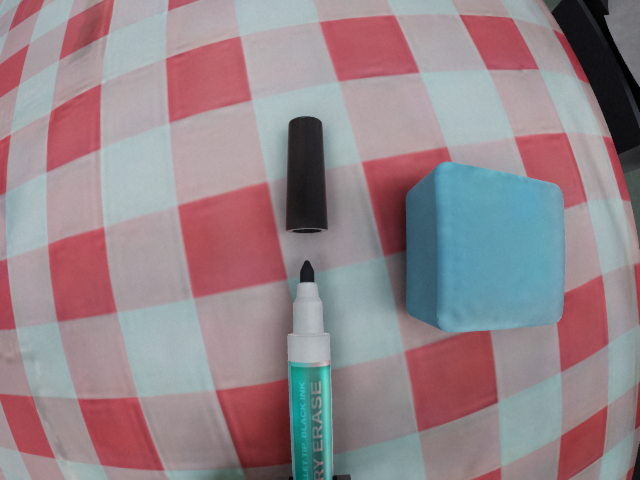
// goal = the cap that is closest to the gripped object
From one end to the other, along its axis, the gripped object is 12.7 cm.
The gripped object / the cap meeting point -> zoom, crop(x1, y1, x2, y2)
crop(240, 190, 380, 330)
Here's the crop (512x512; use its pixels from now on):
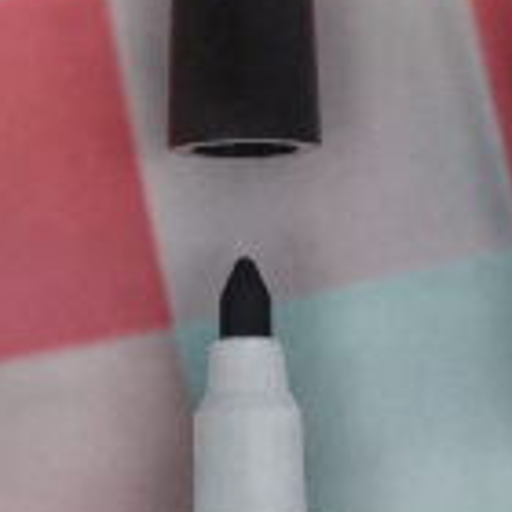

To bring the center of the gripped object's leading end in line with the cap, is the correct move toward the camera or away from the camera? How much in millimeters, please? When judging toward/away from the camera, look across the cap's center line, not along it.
Hard to tell from this view: probably between 5.0 mm toward and 8.0 mm away. A closer look or another angle would help.

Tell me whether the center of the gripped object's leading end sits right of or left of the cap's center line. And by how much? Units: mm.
0.3 mm left

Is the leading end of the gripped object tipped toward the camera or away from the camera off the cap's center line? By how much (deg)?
7.1 degrees away

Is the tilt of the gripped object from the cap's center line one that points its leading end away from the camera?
yes

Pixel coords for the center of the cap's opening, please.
(245, 149)

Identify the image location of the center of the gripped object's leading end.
(244, 257)

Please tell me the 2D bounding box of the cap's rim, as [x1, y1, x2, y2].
[192, 143, 297, 156]

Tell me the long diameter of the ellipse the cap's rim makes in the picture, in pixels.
105

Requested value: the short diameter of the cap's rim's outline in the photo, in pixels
13

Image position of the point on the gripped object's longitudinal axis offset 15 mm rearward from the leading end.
(247, 410)

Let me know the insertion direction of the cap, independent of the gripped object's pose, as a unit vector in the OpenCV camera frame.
[-0.02, -1.00, 0.10]

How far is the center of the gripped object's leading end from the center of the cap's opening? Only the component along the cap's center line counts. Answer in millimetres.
11.3 mm

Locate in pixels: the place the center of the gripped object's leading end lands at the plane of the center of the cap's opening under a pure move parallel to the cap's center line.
(242, 144)
